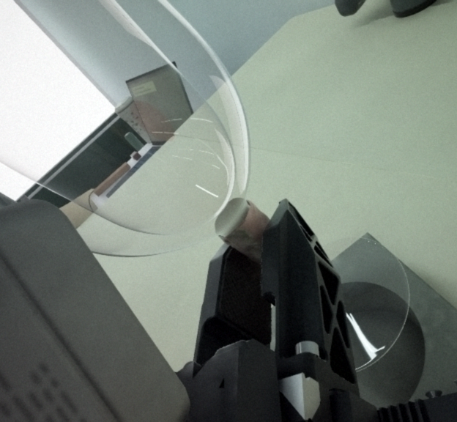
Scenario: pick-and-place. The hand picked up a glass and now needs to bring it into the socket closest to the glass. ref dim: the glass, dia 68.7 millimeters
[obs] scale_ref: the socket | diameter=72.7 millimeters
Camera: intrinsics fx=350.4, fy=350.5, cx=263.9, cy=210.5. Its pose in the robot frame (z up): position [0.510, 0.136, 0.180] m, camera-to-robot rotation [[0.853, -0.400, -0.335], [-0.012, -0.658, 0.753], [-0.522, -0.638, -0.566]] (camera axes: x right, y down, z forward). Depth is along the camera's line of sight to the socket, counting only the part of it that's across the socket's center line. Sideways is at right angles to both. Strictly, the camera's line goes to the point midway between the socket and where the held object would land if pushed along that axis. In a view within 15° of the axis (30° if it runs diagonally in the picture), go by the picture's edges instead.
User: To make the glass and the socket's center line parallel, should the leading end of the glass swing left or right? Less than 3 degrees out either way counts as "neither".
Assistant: Left
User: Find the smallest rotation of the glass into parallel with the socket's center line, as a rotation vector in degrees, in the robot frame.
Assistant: [-4, 7, 0]
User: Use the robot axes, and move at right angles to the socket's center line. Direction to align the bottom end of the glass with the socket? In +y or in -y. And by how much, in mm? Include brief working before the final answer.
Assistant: Move right ≈ -12.1 mm, along [0.89, 0.45, 0.00]
Move away from the camera ≈ -9.7 mm, along [-0.45, 0.89, 0.00]
y: -12.1 × 0.45 + -9.7 × 0.89 = -14.1 mm
Final answer: -y, 14.1 mm
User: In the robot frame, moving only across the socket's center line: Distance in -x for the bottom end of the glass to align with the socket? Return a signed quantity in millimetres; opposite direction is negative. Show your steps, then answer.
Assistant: Move right ≈ -12.1 mm, along [0.89, 0.45, 0.00]
Move away from the camera ≈ -9.7 mm, along [-0.45, 0.89, 0.00]
x: -12.1 × 0.89 + -9.7 × -0.45 = -6.4 mm
Final answer: 6.4
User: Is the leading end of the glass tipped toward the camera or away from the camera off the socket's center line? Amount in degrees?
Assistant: Away, 1 degree
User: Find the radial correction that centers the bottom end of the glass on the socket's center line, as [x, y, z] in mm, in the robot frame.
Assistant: [-6.4, -14.1, 0.0]
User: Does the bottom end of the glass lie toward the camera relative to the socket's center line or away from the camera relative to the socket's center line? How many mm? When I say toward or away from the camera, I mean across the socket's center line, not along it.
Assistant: Away, 9.7 mm
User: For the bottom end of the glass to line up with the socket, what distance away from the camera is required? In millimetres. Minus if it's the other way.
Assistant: -9.7
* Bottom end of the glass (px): [338, 300]
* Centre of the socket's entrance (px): [346, 346]
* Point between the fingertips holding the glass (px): [268, 214]
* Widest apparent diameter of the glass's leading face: 143 px
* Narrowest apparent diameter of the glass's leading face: 121 px
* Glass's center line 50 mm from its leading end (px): [277, 252]
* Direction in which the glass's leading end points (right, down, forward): [0.62, 0.53, 0.58]
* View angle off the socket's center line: 32 degrees
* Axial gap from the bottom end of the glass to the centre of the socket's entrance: 17.6 mm
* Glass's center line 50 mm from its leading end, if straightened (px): [289, 239]
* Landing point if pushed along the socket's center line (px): [352, 317]
